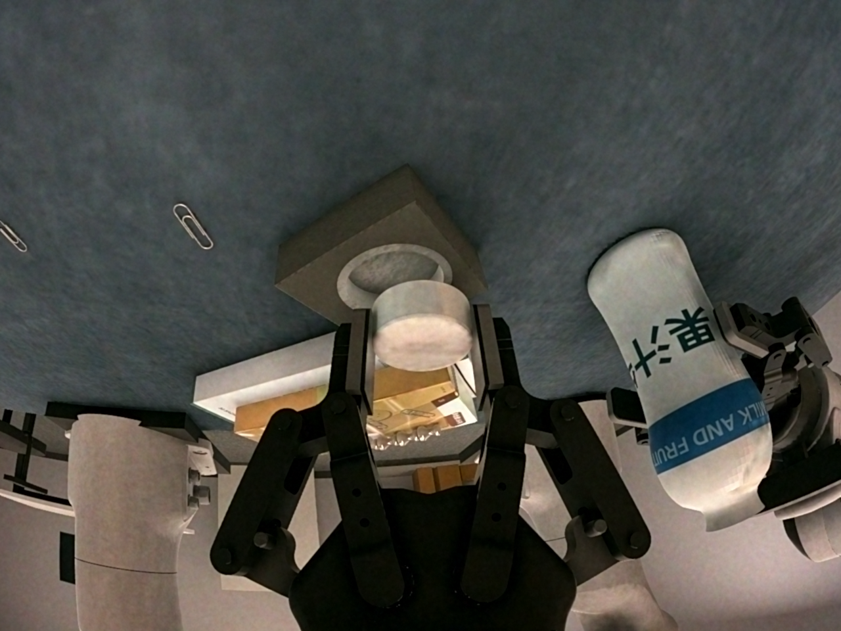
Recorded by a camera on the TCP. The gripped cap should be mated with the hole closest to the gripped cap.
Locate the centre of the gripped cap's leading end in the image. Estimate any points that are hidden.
(421,312)
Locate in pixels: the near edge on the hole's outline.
(388,251)
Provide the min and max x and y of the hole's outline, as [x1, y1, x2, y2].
[346, 250, 443, 312]
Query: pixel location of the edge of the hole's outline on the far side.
(400,311)
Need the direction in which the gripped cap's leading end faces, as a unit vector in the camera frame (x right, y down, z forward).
[-0.04, -0.79, 0.61]
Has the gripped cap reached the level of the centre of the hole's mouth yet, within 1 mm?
no
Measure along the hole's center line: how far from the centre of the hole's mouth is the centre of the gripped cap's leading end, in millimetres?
13 mm
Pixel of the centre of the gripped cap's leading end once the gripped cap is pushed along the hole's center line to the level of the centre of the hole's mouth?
(416,288)
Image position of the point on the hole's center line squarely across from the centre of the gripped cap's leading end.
(398,309)
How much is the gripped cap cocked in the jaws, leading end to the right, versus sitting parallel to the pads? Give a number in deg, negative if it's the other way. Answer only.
-1
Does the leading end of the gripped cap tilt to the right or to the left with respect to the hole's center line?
right
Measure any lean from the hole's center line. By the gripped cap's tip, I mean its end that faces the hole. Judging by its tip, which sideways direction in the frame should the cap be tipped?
Left
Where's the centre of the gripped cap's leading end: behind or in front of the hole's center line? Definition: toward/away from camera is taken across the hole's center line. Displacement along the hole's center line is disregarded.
behind
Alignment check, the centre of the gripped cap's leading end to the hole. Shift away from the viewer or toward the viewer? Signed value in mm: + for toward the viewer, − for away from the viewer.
5
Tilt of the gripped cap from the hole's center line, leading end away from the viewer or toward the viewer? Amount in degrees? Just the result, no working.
away, 4 degrees
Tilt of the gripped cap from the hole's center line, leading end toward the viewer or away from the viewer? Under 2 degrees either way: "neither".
away
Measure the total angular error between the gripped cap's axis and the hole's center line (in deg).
7 degrees
